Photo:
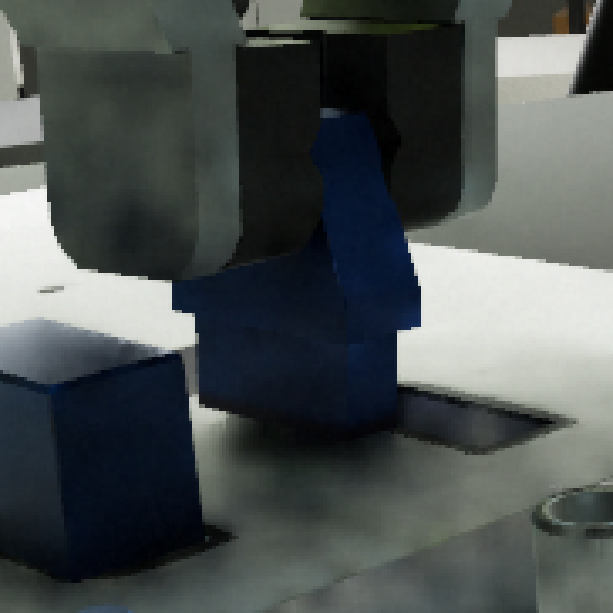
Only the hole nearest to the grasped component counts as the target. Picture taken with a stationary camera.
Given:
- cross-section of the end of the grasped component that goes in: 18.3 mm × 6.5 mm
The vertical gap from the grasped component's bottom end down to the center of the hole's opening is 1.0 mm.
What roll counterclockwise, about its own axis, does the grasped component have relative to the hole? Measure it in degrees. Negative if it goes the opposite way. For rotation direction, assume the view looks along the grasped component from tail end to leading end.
9

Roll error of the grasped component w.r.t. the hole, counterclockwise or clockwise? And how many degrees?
counterclockwise, 9°

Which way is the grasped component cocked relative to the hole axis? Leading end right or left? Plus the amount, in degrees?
left, 5°

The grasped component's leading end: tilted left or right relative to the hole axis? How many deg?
left, 5°

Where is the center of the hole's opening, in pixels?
(439, 414)

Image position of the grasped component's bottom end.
(295, 415)

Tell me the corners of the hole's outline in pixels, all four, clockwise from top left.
(326, 407), (401, 384), (559, 421), (482, 448)

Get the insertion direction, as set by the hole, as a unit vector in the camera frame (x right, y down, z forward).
[0.09, 0.95, 0.29]

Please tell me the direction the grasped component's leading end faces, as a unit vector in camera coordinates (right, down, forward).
[0.01, 0.96, 0.28]

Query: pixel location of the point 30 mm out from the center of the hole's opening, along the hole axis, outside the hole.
(411, 69)

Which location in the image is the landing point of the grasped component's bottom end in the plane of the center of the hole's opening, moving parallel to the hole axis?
(297, 426)
